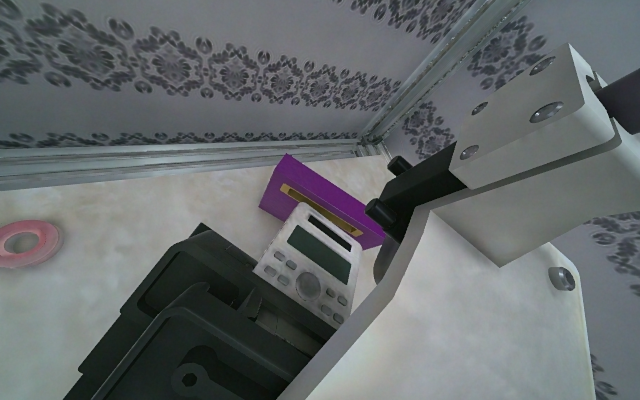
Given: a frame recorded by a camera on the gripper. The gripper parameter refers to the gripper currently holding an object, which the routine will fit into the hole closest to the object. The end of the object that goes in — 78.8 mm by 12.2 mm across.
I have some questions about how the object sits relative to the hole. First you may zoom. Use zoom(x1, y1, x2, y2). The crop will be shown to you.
zoom(250, 150, 450, 350)
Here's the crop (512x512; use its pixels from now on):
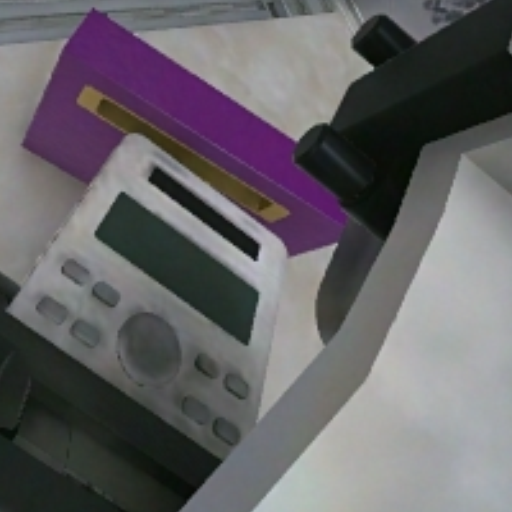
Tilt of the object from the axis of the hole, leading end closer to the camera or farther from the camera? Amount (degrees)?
20° farther
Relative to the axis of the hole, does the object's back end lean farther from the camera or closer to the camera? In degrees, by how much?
20° closer
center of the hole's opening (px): [185, 158]
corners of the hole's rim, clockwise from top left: [103, 96], [275, 204], [257, 212], [93, 111]
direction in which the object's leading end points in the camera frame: [0.30, -0.52, 0.80]
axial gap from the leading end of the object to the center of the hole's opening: 8 mm
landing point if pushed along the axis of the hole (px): [211, 177]
